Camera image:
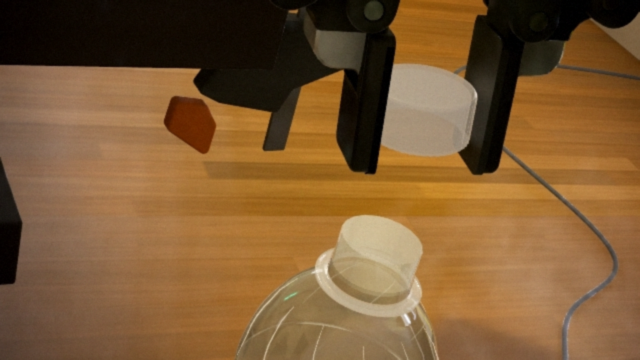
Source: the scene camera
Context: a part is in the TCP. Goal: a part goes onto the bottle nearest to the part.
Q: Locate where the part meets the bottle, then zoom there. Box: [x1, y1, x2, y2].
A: [310, 20, 570, 280]
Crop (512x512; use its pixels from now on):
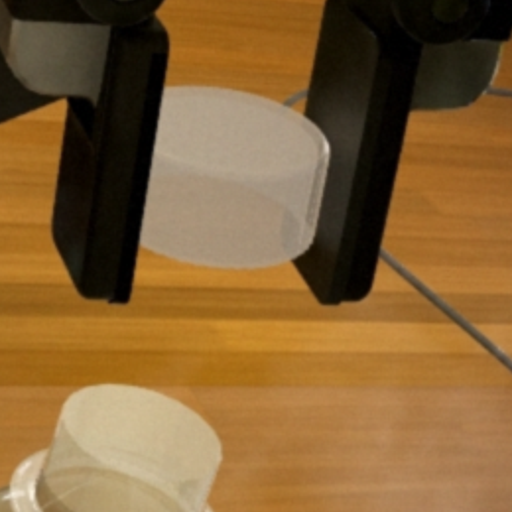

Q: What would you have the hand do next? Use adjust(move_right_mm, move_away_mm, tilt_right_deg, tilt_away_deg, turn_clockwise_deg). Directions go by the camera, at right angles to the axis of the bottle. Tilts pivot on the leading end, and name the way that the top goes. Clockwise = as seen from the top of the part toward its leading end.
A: adjust(0.9, -1.6, 7, 1, 0)
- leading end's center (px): [207, 217]
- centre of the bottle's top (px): [142, 431]
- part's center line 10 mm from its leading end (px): [220, 151]
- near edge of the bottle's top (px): [128, 474]
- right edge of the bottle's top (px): [222, 458]
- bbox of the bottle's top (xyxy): [61, 383, 221, 481]
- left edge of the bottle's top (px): [62, 404]
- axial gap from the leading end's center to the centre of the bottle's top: 34.7 mm
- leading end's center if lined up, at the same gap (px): [212, 224]
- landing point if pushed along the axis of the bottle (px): [138, 423]
